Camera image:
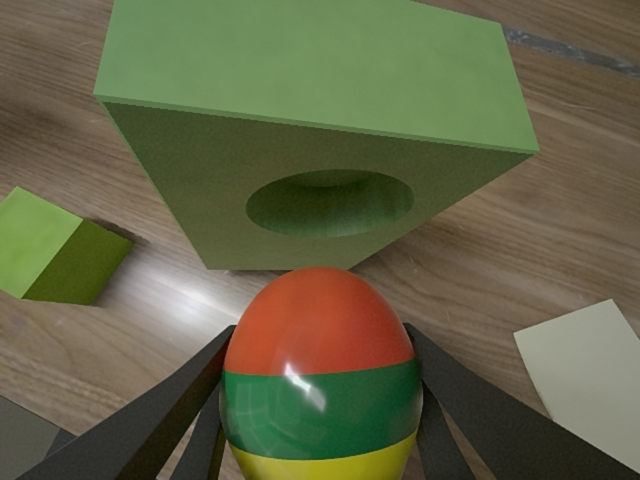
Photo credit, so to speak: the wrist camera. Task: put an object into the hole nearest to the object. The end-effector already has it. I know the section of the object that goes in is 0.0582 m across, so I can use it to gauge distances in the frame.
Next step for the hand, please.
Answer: Move the object 6.1 mm to the right and 4.1 mm further from the camera. Then push it straight in.
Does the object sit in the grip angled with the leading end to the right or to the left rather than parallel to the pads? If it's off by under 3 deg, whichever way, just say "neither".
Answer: neither
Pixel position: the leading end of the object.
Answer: (315, 268)
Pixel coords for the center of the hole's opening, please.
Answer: (329, 212)
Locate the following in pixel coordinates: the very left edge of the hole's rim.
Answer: (247, 216)
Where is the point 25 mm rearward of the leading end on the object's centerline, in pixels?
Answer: (319, 343)
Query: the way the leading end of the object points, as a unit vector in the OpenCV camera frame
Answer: [-0.05, -0.96, 0.28]
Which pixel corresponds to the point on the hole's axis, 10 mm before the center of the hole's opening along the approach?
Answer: (331, 237)
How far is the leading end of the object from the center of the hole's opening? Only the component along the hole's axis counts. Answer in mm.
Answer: 22.2 mm
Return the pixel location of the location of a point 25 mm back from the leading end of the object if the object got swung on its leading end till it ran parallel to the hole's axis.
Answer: (318, 344)
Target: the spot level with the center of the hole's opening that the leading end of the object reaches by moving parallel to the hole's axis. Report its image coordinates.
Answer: (313, 209)
